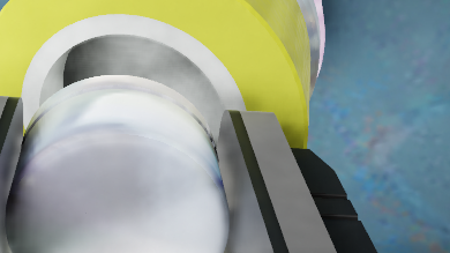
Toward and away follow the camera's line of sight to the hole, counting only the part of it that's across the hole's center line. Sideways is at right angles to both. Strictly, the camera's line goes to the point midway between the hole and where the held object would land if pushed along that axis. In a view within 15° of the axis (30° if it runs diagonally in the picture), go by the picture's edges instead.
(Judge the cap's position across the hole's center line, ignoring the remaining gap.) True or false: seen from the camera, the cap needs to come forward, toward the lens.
True
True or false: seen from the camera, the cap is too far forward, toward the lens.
False
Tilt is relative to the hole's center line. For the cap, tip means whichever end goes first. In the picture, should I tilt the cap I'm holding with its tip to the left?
No
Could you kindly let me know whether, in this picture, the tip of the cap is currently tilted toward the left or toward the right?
The tip is tilted toward the left.
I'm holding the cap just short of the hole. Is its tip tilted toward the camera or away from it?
Away from the camera.
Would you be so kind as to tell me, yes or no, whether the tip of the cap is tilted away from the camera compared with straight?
Yes
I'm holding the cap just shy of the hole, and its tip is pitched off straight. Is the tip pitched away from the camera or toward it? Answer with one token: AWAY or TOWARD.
AWAY
